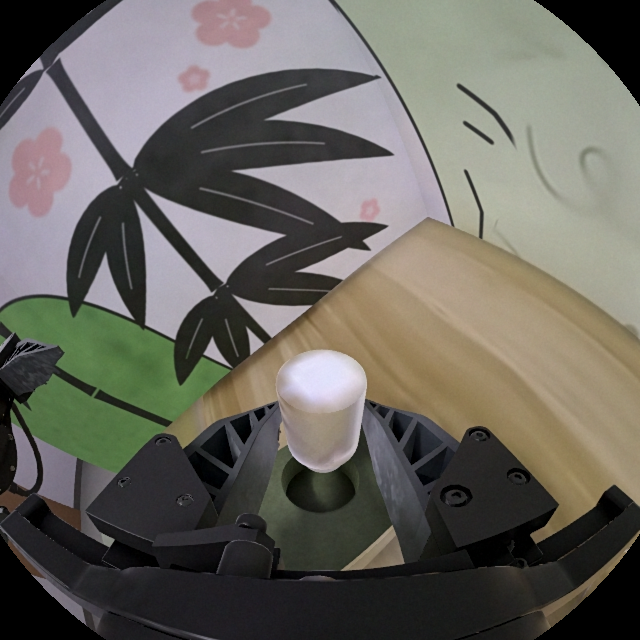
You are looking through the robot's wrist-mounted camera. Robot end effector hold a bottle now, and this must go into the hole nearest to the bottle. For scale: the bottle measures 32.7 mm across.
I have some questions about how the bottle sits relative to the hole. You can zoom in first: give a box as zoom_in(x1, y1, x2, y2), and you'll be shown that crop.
zoom_in(240, 340, 470, 570)
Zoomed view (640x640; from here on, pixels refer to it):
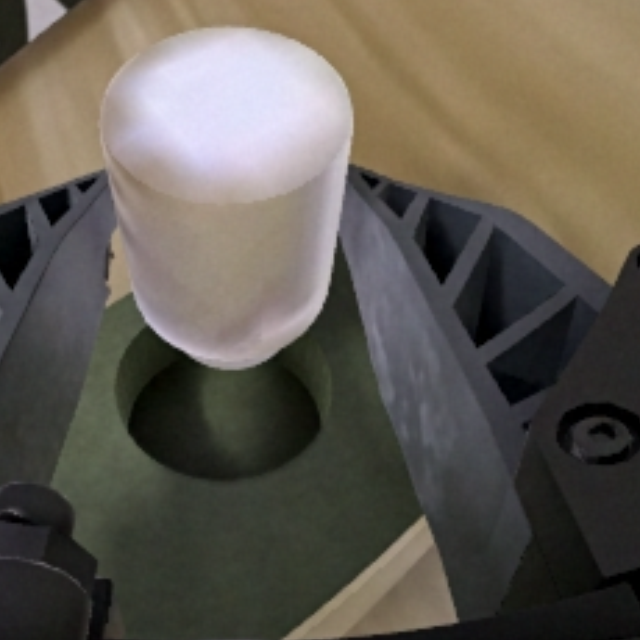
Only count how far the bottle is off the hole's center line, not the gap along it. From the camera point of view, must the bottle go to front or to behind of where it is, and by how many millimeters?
To front, 13.7 mm
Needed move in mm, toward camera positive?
13.7 mm
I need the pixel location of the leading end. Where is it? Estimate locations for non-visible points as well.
(231, 316)
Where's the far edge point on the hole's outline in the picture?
(222, 298)
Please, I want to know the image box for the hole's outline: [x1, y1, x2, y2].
[115, 298, 332, 480]
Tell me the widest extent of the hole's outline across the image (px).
217
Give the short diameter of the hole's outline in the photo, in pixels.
181
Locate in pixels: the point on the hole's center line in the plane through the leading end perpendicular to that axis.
(223, 381)
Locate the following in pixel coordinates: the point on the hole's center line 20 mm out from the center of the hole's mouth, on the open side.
(221, 325)
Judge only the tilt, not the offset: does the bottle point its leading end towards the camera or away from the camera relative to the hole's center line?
Away
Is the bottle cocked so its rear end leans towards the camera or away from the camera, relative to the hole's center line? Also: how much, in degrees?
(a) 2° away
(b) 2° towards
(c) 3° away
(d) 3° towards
d
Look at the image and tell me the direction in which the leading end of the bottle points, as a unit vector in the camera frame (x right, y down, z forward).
[0.02, 0.85, 0.53]
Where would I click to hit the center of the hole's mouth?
(223, 384)
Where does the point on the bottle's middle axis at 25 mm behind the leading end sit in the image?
(229, 240)
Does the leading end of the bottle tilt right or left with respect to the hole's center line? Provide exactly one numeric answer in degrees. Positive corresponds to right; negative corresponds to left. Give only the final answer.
+1
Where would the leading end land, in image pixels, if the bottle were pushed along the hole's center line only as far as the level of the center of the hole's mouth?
(231, 319)
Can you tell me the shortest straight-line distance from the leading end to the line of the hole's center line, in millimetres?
13.8
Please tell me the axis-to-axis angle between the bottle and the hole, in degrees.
3
